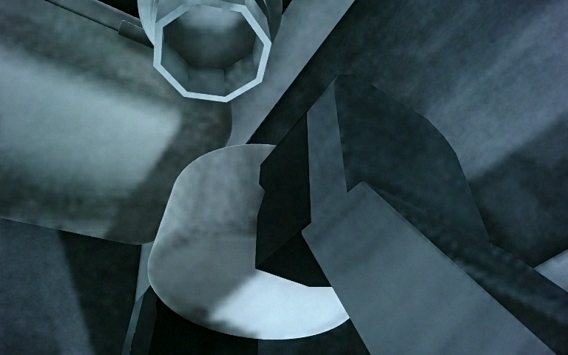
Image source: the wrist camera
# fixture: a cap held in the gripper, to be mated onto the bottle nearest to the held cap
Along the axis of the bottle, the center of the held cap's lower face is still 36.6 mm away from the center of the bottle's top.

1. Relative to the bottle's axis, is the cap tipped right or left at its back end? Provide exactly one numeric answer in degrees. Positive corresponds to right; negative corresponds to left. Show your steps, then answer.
Leading end at (265, 213)
10 mm back along its center line: (258, 267)
If it were straight, that would be at (272, 268)
The difference has a component of 13.6 px left
At about 7.07 px/mm, that's 13.6 / 7.07 = 1.9 mm
Its back end leans asin(1.9 / 10) = 11° that way, so its leading end points right
Answer: -11
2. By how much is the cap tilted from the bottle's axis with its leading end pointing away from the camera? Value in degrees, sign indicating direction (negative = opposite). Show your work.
If it were straight, the cap would be seen about 52° from end-on
It's seen about 51° from end-on
Its back end leans 52 - 51 = 1° closer to the camera, so its leading end points farther from the camera
Answer: +1
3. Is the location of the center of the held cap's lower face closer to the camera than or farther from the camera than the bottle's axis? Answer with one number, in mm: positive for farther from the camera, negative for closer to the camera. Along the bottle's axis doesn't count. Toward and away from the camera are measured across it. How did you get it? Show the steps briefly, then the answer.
Leading end at (265, 213), bottle at (212, 54)
Gap along the axis ≈ 36.6 mm
Pushed straight on, it lands at (250, 79)
Its miss has a component of 26.6 px farther from the camera
Scale that way ≈ 4.17 px/mm
Offset = 26.6 / 4.17 = 6.4 mm
Answer: +6.4
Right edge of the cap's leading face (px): (359, 220)
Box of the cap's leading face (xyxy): [172, 142, 360, 265]
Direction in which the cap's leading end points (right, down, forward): [0.07, -0.72, 0.70]
